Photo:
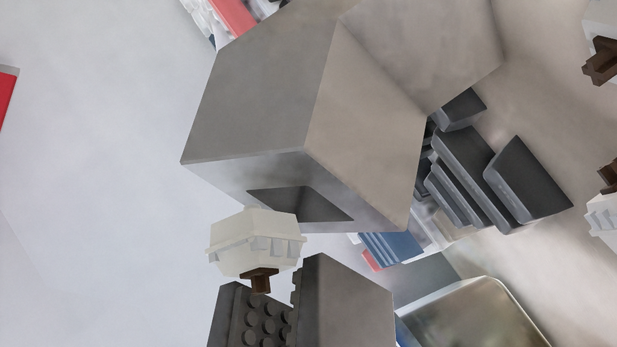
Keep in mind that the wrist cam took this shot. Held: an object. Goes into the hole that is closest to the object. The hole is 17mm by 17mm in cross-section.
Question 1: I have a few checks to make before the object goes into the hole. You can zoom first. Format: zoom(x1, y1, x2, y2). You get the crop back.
zoom(90, 7, 430, 347)
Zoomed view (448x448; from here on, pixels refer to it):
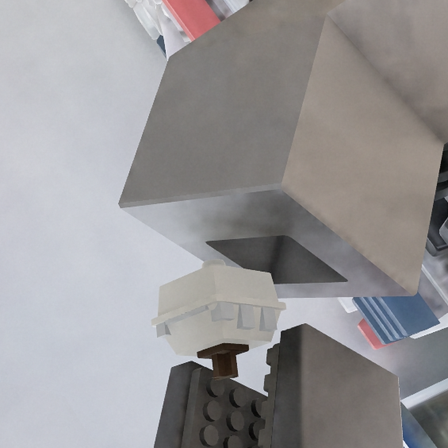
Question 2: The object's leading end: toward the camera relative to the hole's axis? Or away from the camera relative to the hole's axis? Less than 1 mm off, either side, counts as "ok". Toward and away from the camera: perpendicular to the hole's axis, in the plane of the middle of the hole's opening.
Away
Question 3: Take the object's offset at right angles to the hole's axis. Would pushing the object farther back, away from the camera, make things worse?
Yes
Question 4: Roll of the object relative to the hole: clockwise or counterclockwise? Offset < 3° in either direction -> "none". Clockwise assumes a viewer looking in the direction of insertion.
Counterclockwise
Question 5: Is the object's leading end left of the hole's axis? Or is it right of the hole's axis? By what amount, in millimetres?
Left, 9.7 mm
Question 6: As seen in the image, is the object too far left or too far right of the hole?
Too far left
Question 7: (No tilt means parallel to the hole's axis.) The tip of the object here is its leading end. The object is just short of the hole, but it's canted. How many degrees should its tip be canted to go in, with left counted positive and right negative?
-21.5°
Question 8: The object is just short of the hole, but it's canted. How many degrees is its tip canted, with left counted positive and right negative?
+21.5°
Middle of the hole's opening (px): (276, 261)
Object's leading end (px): (213, 262)
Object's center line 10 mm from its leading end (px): (220, 324)
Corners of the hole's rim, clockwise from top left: (202, 241), (287, 234), (350, 281), (267, 284)
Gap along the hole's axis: 2.2 mm
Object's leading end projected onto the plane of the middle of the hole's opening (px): (216, 249)
